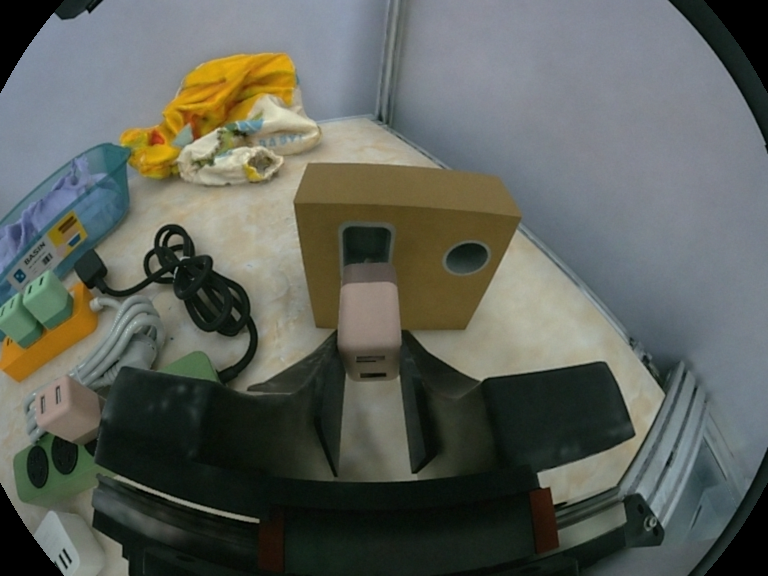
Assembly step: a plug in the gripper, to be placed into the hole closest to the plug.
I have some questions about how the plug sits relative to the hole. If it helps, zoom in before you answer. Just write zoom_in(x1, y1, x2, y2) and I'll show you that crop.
zoom_in(230, 190, 490, 450)
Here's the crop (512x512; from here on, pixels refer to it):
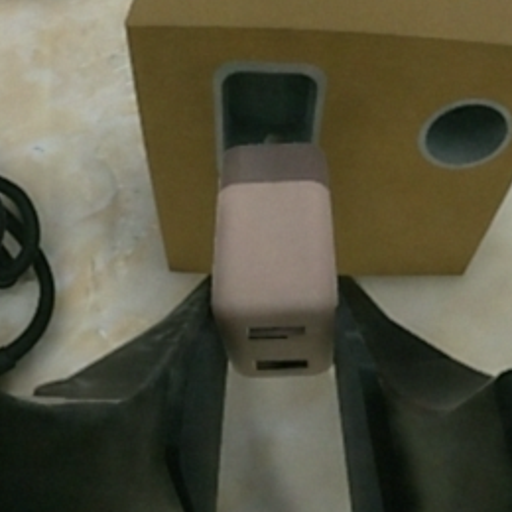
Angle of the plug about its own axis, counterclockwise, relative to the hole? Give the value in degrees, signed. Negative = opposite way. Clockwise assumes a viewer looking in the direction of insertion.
6
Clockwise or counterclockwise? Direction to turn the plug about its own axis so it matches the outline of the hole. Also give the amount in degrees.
6° clockwise
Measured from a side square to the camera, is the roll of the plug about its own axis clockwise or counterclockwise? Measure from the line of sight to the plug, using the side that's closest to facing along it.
Counterclockwise
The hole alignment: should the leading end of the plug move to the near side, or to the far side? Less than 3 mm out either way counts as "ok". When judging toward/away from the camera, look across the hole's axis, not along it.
ok
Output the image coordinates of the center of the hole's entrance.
[267, 127]
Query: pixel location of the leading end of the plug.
[276, 149]
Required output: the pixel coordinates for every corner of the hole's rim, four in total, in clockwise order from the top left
[220, 70], [319, 74], [307, 175], [224, 173]
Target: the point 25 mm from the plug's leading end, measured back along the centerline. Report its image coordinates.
[277, 219]
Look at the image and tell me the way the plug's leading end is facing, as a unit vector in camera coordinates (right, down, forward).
[-0.04, -0.78, 0.63]
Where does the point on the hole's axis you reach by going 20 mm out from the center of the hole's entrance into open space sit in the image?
[267, 178]
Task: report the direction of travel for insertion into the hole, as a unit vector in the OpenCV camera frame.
[-0.03, -0.77, 0.63]
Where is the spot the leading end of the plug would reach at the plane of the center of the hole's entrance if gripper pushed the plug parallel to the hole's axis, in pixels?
[276, 130]
